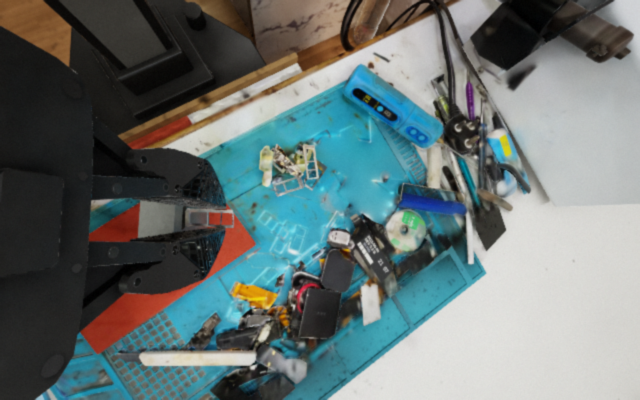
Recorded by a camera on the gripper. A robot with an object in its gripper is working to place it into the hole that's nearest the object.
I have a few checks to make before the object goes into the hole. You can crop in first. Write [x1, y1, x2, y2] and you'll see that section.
[160, 160, 260, 260]
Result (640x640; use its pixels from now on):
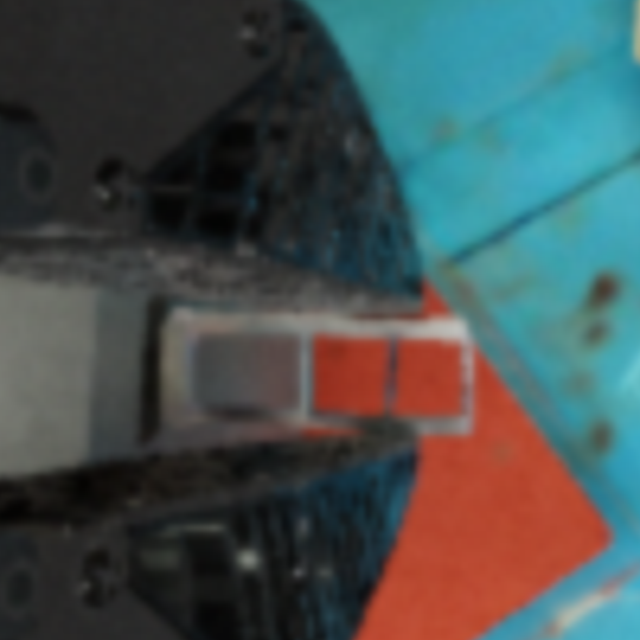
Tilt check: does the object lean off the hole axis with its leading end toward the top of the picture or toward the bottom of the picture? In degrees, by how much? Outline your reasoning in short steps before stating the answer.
Leading end at [164, 366]
30 mm back along its center line: [417, 375]
If it were straight, that would be at [423, 376]
The difference has a component of 1.1 px toward the top of the picture
At about 8.15 px/mm, that's 1.1 / 8.15 = 0.1 mm
Its rear end leans asin(0.1 / 30) = 0° that way
Final answer: 0 degrees
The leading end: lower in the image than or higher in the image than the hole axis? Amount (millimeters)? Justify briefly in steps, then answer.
Leading end at [164, 366], hole at [153, 368]
Gap along the axis ≈ 2.1 mm
Pushed straight in, it lands at [145, 365]
Its miss has a component of 2.3 px toward the top of the picture
Scale that way ≈ 8.27 px/mm
Offset = 2.3 / 8.27 = 0.3 mm
Final answer: 0.3 mm higher
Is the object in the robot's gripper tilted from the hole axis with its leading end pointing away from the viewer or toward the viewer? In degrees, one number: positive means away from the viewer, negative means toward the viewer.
5
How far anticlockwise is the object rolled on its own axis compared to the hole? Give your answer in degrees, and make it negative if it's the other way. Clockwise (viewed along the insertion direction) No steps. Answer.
2
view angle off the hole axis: 70 degrees
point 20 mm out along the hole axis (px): [325, 375]
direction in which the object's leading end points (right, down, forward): [-1.00, -0.04, -0.07]
